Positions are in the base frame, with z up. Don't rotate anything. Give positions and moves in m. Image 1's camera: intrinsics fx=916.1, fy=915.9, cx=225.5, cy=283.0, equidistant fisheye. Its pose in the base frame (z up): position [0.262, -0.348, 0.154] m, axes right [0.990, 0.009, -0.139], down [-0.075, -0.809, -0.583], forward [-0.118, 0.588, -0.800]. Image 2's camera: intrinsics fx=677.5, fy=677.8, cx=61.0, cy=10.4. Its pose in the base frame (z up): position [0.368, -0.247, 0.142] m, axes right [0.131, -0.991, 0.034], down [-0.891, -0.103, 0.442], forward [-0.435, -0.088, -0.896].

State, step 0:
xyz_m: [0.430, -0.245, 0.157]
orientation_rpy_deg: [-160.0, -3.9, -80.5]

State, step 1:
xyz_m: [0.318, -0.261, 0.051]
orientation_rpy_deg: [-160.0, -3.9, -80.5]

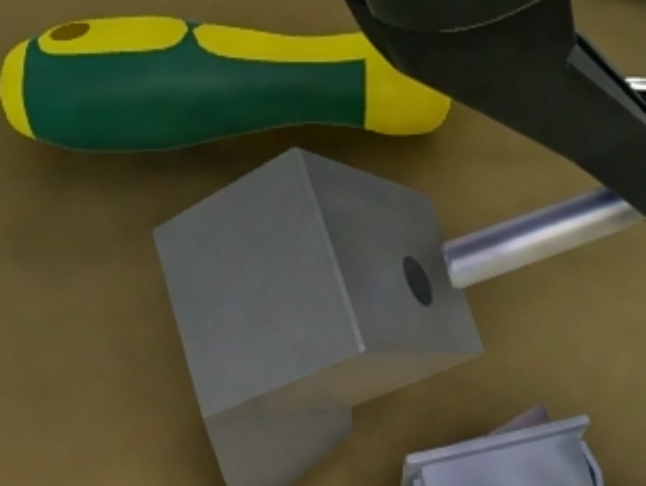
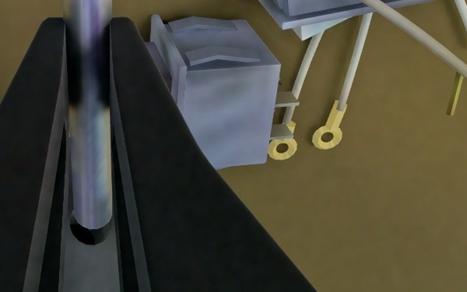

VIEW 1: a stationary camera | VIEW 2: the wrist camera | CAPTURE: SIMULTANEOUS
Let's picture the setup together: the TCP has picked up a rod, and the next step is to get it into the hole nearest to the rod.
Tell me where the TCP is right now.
[0.318, -0.261, 0.051]
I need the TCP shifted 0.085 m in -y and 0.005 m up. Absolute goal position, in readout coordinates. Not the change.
[0.318, -0.346, 0.056]
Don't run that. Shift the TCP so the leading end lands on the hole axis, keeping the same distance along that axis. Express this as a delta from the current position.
[0.000, 0.000, 0.000]
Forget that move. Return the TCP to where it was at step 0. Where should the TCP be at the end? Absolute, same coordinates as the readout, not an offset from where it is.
[0.430, -0.245, 0.157]
